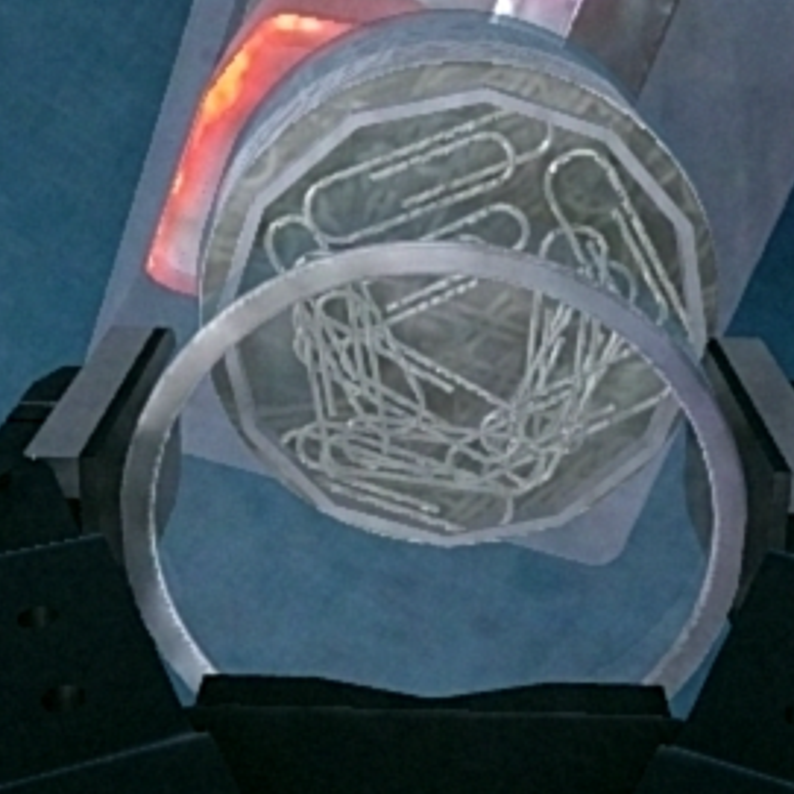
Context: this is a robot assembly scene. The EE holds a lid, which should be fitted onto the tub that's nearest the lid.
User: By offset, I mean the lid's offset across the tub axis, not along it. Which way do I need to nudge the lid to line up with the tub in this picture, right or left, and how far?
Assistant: Right, 6 mm

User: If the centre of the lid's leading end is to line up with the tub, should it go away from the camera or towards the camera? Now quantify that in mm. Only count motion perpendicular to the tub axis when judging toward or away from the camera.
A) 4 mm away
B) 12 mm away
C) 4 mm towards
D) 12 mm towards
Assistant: D

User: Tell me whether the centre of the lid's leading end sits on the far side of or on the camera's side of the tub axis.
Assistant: Far side

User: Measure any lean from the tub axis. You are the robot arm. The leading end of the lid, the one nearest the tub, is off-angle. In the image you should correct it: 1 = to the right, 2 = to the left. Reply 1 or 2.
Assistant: 2

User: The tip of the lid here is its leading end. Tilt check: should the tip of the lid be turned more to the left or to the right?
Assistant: left

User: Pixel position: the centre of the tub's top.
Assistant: (463,332)

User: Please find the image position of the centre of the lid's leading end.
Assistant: (432,478)

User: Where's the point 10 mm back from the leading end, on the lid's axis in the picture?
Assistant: (432,528)

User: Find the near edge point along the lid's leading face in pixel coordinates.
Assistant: (389,206)

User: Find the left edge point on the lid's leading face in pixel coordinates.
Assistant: (152,511)

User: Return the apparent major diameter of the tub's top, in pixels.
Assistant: 489

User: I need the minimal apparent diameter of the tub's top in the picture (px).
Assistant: 446

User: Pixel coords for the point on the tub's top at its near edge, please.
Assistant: (429,92)

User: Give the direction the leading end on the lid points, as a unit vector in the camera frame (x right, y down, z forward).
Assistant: [0.02, -0.33, 0.95]

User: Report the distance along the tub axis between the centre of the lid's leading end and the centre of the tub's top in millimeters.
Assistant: 10 mm

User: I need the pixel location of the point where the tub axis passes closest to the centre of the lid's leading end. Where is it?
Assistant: (471,371)

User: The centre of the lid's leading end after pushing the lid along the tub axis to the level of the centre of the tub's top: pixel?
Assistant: (427,433)

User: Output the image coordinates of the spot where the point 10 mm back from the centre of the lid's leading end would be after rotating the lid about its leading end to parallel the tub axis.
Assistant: (438,528)
